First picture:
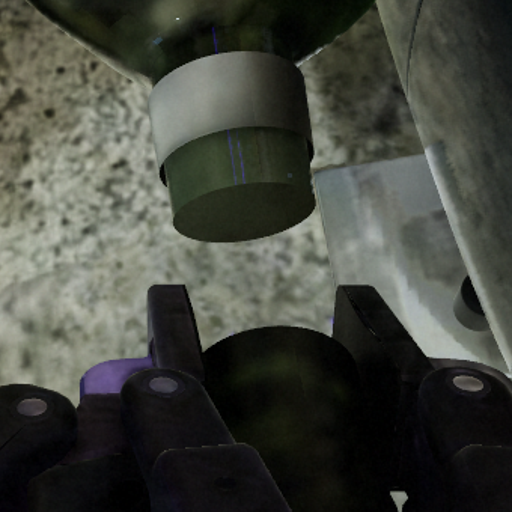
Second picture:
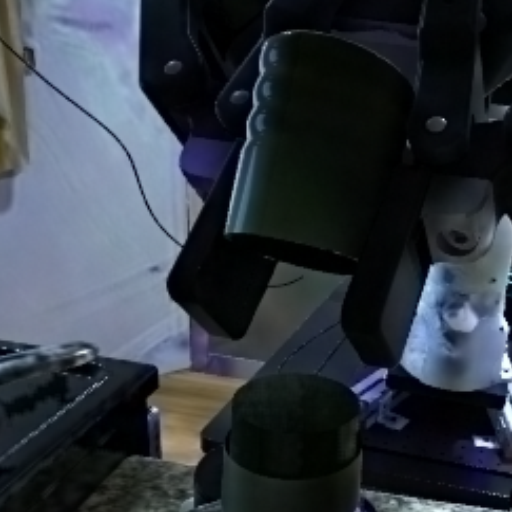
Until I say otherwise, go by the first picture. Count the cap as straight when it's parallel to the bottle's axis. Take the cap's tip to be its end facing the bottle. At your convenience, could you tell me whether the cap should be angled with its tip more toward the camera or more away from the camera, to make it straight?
Toward

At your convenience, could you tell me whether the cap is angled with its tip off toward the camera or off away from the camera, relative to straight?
Away
